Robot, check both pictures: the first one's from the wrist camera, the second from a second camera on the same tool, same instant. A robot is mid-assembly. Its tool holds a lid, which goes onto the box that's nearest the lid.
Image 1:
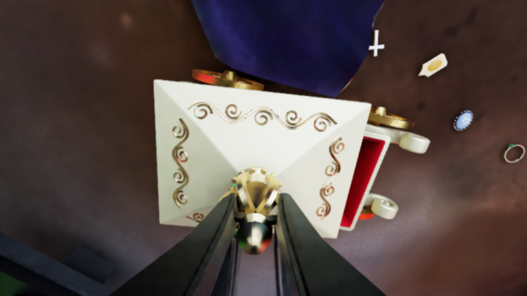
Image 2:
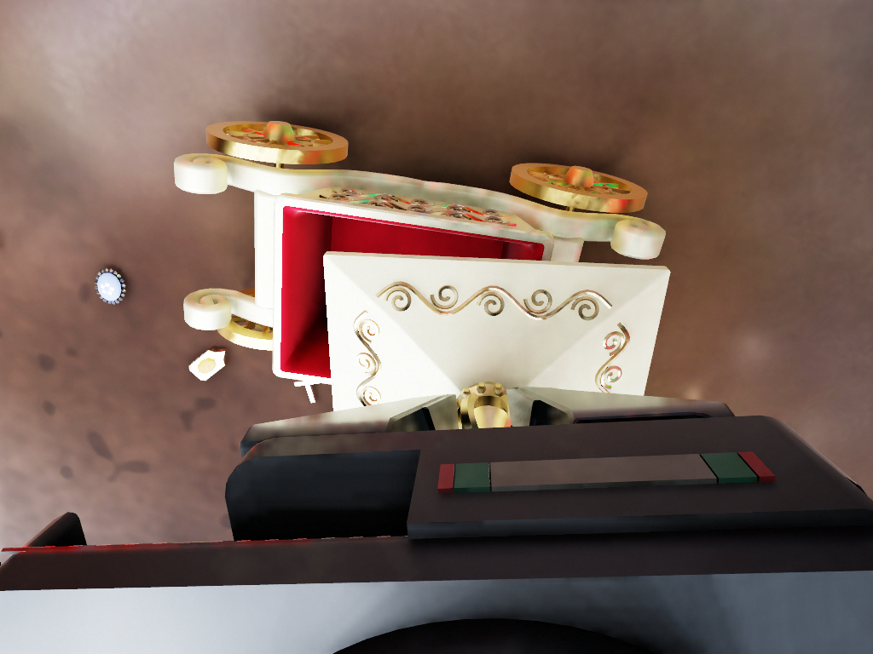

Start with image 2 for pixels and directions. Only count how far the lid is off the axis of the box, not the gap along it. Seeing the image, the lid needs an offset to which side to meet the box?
The left

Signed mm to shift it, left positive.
28.5 mm

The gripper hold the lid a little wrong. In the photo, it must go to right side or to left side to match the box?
Left side

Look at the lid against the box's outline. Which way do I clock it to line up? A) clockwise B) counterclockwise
A

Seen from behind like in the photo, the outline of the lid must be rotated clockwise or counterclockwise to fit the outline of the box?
clockwise

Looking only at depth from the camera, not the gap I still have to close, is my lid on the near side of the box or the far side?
It's on the far side.

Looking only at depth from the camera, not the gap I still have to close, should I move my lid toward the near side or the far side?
Toward the near side.
